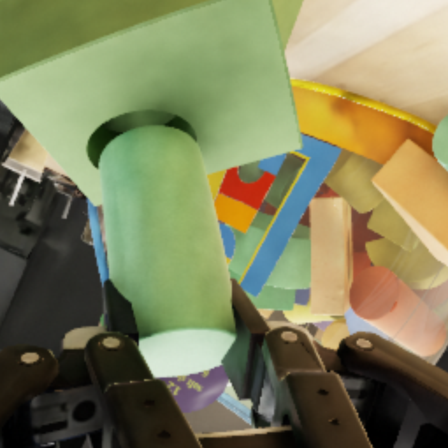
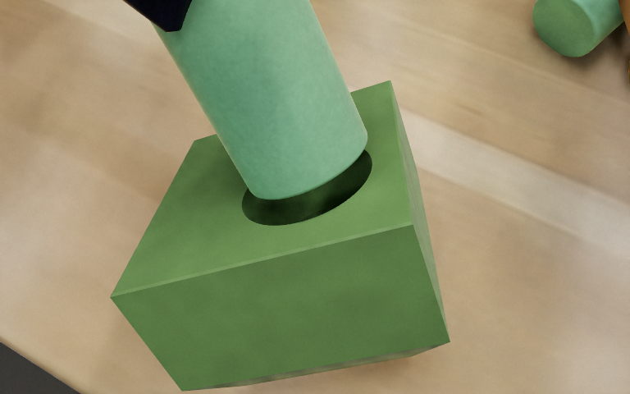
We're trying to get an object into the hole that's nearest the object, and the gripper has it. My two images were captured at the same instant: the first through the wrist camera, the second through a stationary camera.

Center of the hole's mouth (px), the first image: [142, 147]
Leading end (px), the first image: [150, 161]
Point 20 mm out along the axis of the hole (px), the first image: [148, 194]
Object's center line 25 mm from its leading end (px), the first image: [158, 218]
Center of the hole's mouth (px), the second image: [305, 181]
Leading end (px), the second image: [308, 161]
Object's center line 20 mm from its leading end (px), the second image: [277, 101]
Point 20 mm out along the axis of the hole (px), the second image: [279, 121]
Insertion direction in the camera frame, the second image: [0.34, 0.79, 0.51]
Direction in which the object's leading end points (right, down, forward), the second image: [0.42, 0.79, 0.46]
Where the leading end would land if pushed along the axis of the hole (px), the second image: [314, 176]
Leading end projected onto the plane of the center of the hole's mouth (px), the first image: [148, 150]
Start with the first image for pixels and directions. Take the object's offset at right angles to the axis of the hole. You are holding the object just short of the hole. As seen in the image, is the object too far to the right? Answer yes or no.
Yes
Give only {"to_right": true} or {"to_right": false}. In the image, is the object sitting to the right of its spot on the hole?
{"to_right": true}
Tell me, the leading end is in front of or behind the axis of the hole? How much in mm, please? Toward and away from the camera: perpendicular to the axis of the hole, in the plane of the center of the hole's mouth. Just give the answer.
2.1 mm behind
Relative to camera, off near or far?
Far
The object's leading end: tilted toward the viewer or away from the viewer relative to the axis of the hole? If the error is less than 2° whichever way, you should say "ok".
Away
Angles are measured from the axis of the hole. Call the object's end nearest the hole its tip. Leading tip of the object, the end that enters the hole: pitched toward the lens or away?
Away
